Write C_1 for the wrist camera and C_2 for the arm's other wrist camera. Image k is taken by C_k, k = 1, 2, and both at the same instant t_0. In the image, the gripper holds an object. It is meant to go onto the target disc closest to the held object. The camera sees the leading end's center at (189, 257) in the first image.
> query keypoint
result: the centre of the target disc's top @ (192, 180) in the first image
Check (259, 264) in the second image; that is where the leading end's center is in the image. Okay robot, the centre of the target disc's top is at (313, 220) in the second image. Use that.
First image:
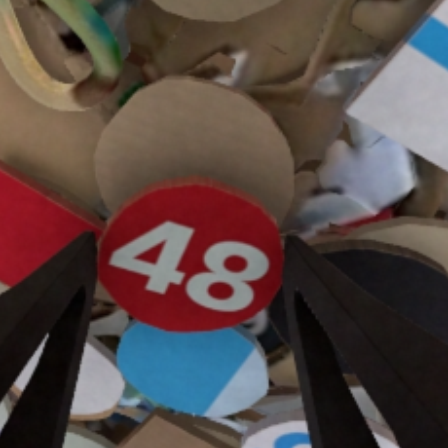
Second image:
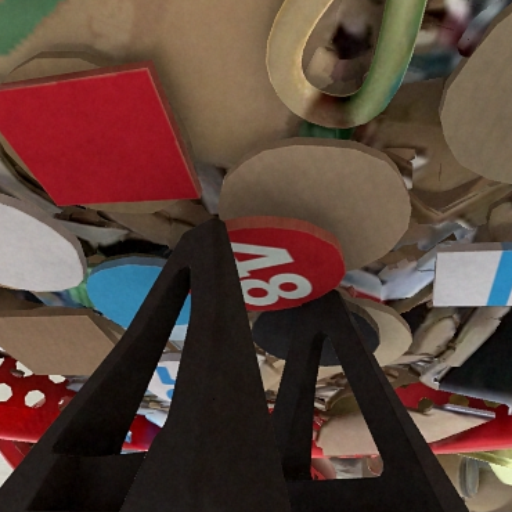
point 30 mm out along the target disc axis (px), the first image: (171, 249)
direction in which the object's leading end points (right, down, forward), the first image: [0.03, -0.44, 0.90]
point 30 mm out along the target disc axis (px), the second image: (308, 301)
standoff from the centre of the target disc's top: 7.9 mm
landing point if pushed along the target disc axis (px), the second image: (262, 245)
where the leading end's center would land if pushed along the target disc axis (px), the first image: (193, 240)
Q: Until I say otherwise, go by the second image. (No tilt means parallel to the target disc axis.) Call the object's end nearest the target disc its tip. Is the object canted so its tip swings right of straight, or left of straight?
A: Left
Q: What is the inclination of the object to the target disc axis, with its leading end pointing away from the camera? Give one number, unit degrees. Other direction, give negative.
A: -6
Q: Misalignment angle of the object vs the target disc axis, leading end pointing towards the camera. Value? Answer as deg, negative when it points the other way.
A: 6
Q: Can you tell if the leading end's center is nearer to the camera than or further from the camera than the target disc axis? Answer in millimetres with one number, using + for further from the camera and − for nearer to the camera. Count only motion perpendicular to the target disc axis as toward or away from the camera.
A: 15.6
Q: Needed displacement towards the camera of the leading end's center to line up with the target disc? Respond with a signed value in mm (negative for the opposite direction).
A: 15.6
